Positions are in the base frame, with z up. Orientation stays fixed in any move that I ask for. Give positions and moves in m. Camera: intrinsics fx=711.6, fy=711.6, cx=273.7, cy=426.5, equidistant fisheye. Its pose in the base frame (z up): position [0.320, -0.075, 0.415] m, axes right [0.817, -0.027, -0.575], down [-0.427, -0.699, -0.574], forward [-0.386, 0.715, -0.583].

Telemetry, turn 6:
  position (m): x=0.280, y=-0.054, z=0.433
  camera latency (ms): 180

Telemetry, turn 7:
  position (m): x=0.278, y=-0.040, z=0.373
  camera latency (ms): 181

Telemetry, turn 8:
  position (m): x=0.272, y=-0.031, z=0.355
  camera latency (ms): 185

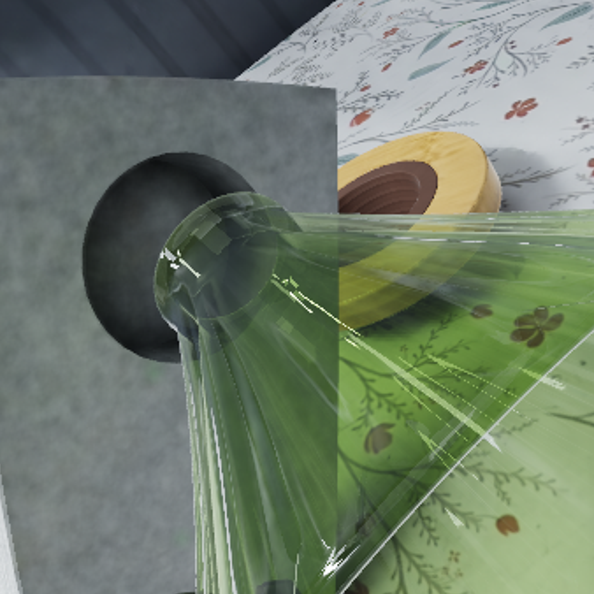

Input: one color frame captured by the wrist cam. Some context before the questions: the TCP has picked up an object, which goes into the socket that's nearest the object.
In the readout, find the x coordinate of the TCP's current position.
0.272 m

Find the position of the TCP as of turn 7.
x=0.278, y=-0.040, z=0.373

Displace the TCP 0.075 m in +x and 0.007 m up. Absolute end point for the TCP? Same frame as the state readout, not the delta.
x=0.347, y=-0.031, z=0.362
